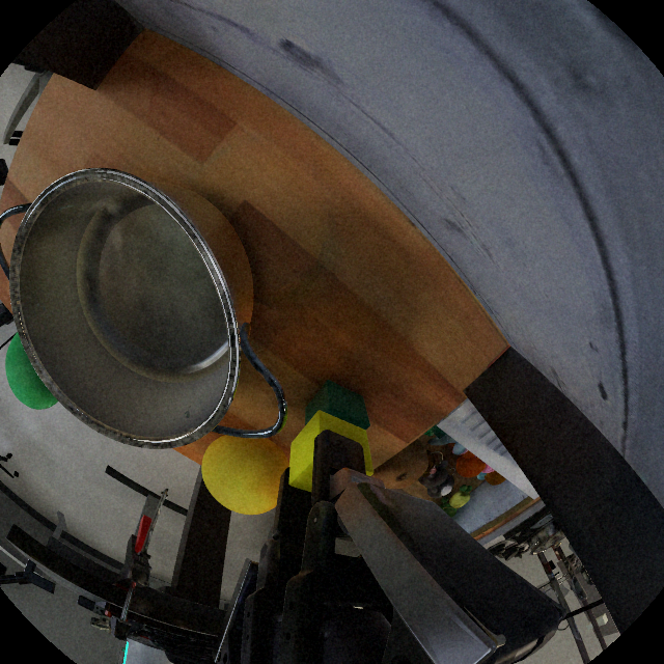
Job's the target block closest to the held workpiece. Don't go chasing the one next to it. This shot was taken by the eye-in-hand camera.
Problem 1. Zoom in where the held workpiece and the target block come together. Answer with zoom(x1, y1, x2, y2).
zoom(270, 320, 440, 490)
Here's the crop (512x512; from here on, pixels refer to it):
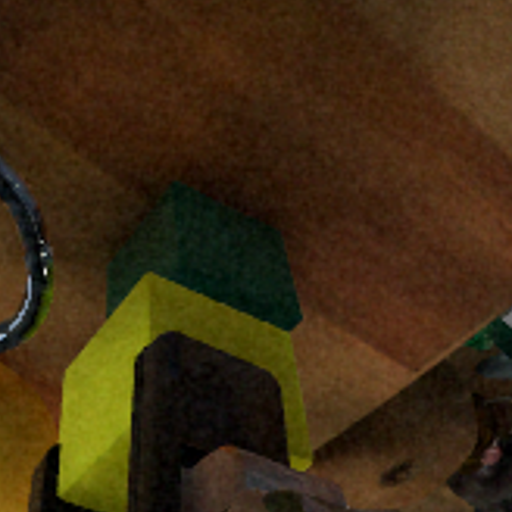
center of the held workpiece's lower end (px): (175, 352)
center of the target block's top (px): (204, 340)
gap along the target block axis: 0.0160 m
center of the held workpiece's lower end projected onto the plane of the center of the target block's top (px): (170, 292)
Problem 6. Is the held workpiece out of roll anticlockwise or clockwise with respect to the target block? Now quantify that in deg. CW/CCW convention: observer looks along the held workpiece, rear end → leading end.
0°
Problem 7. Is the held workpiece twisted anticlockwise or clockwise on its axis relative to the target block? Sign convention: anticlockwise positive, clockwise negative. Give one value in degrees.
0
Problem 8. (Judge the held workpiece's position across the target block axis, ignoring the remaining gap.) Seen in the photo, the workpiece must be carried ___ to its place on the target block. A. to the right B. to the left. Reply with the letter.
A
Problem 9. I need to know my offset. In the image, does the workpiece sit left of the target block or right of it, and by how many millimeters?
Left of it, 5.5 mm
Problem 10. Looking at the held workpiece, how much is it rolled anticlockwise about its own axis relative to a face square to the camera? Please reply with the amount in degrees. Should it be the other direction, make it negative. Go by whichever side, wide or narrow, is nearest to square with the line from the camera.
-34
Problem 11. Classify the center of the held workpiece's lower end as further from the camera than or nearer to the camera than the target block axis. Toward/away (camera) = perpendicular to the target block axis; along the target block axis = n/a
nearer
